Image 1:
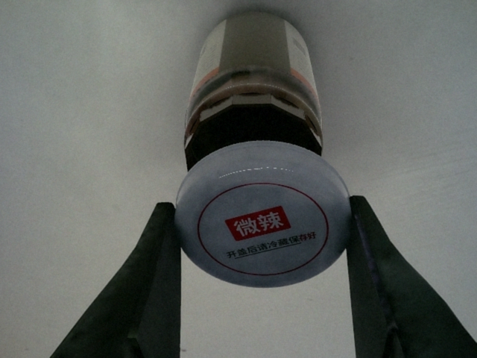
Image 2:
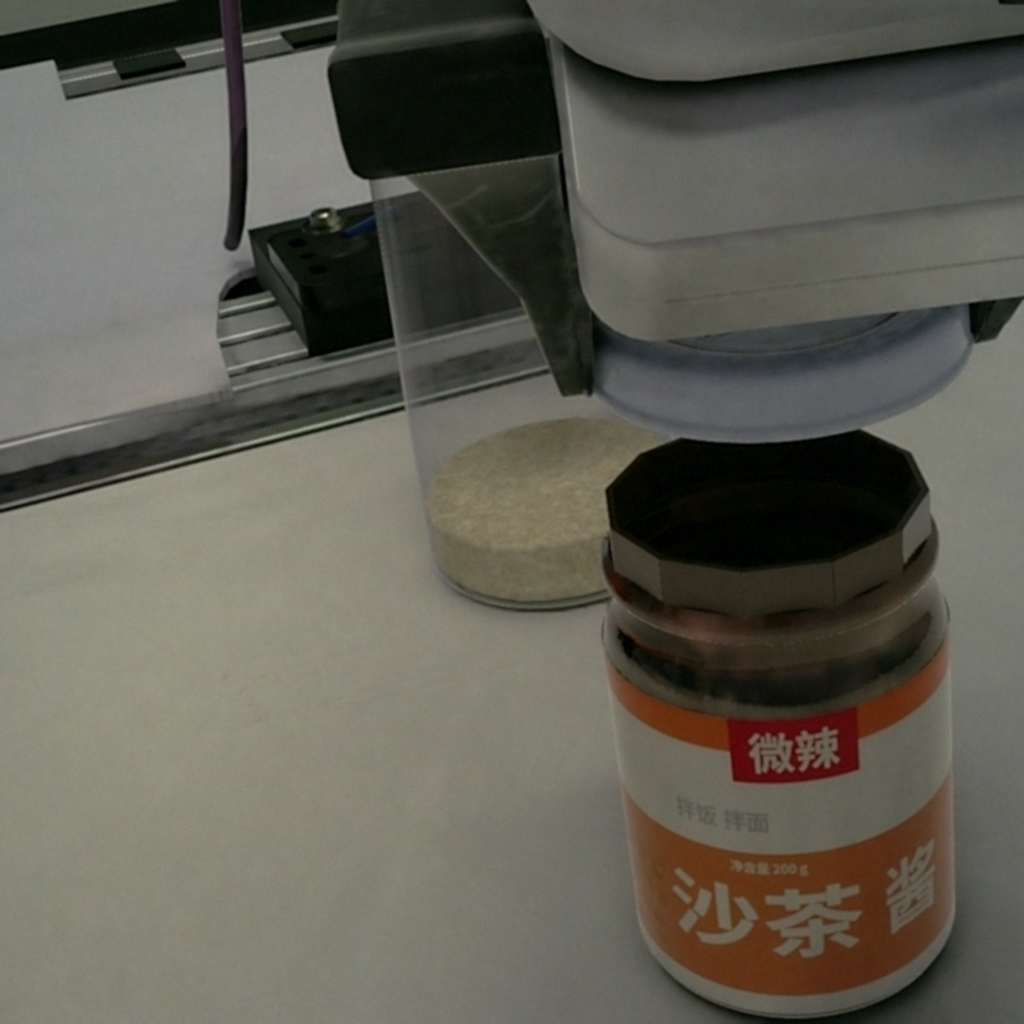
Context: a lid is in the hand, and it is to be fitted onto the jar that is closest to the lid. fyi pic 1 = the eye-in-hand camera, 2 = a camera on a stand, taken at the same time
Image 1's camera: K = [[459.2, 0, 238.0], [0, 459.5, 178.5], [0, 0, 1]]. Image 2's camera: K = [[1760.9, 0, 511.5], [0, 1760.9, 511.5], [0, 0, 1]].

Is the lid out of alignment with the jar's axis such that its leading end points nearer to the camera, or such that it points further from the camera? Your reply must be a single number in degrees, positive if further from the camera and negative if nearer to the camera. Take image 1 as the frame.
-1
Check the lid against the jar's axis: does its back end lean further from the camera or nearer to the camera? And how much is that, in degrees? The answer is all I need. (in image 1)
1° further
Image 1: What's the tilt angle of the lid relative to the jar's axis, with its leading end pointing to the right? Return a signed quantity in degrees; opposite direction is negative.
1
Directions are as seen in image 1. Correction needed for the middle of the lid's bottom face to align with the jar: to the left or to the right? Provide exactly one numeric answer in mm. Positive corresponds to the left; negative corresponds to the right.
3
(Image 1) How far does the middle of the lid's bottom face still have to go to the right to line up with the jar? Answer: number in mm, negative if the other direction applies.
-3
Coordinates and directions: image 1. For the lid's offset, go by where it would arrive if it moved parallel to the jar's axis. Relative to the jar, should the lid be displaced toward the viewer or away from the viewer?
Toward the viewer
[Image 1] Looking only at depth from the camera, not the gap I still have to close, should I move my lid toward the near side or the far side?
Toward the near side.
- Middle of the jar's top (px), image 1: [253, 163]
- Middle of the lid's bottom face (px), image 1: [262, 211]
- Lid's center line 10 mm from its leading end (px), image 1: [262, 231]
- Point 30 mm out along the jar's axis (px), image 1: [252, 213]
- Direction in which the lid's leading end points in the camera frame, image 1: [0.04, -0.63, 0.78]
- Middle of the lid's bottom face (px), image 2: [776, 353]
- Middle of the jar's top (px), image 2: [763, 489]
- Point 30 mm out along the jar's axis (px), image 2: [751, 328]
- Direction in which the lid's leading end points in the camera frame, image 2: [0.14, 0.86, 0.49]
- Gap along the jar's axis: 26 mm
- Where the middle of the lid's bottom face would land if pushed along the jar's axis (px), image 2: [785, 493]
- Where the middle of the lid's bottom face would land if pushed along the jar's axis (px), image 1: [261, 168]
